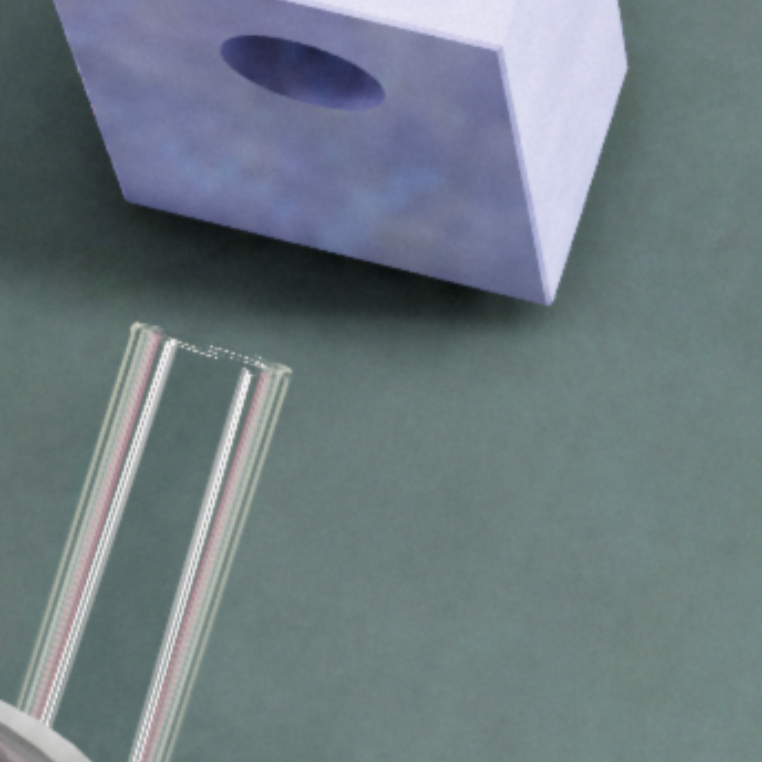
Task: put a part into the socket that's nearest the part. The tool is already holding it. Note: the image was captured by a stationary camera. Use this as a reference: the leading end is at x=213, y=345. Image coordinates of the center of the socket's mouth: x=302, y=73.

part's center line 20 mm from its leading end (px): x=165, y=502
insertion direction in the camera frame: [0.30, -0.90, 0.32]
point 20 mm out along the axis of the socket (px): x=253, y=217
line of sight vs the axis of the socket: 68°

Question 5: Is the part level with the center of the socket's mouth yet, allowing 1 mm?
no
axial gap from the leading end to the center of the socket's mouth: 36.4 mm
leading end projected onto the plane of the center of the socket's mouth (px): x=303, y=81
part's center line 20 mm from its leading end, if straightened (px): x=163, y=494

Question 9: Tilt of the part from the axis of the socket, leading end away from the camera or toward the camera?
toward

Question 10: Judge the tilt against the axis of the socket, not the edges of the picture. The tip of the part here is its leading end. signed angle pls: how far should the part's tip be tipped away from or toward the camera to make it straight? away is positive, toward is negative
+13°

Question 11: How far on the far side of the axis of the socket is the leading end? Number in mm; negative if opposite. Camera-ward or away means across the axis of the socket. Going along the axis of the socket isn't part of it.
2.6
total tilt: 13°
